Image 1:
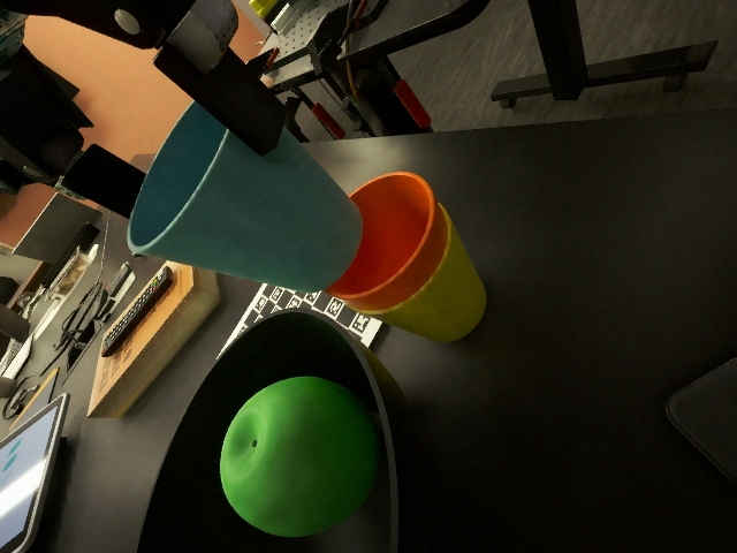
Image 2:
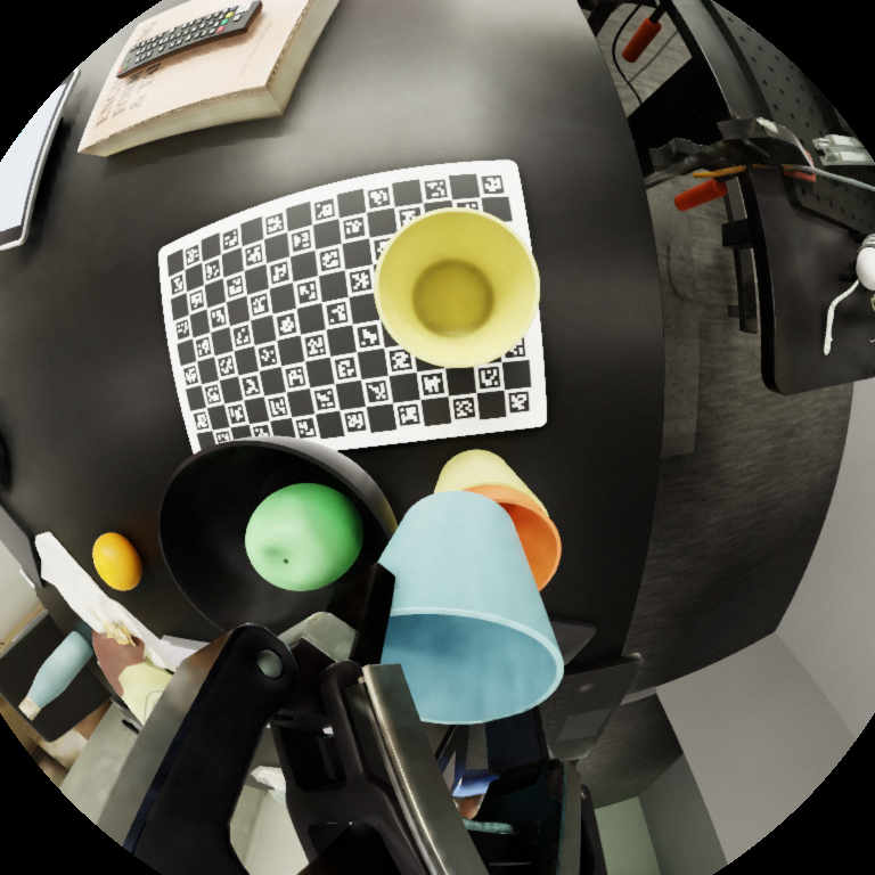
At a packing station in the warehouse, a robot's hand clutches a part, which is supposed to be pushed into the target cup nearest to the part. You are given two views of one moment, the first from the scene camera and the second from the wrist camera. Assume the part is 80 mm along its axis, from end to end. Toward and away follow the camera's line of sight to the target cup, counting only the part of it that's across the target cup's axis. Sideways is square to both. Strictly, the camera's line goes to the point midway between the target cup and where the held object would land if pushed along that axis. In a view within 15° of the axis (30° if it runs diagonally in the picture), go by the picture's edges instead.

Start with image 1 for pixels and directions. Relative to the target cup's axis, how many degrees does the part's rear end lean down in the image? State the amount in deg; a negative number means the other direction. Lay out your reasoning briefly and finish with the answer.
Leading end at x=323, y=245
50 mm back along its center line: x=246, y=199
If it were straight, that would be at x=249, y=190
The difference has a component of 8.8 px down in the image
At about 2.19 px/mm, that's 8.8 / 2.19 = 4.0 mm
Its rear end leans asin(4.0 / 50) = 5° that way, so its leading end points up in the image
=> 5

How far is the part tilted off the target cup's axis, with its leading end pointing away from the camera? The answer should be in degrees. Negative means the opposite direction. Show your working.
If it were straight, the part would be seen about 57° from end-on
It's seen about 53° from end-on
Its rear end leans 57 - 53 = 4° closer to the camera, so its leading end points farther from the camera
=> 4

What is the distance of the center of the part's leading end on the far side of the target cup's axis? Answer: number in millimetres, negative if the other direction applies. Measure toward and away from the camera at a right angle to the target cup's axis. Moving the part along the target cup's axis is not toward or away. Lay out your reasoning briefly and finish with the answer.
Image 1: leading end at x=323, y=245, target cup at x=367, y=231
Image 2: leading end at x=457, y=538, target cup at x=491, y=562
Let g be the gap along the axis, d the offset away from image 1's camera, and s the offset downward in image 1
s ≈ 20.8 mm
In image 1 it looks 13.2 mm out along the axis: 0.8 g + 0.6 d - 0.04 s = 13.2
In image 2 it looks -14.6 mm out along the axis: 0.62 g - 0.74 d - 0.25 s = -14.6
Solving: g = 4.9 mm, d = 16.8 mm
=> 16.8
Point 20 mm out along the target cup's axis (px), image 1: x=343, y=209
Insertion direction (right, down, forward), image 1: [0.59, 0.44, 0.67]
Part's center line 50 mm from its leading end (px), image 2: x=450, y=615
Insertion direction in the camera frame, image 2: [0.01, -0.30, 0.95]
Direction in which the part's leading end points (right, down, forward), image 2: [0.10, -0.37, 0.93]
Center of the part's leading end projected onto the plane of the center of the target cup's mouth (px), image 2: x=457, y=533
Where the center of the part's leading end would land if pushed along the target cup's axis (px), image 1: x=329, y=249

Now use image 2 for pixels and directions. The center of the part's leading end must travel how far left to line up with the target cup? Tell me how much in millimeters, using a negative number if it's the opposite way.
-15.6

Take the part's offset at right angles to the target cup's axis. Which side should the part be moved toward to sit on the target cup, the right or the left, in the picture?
right
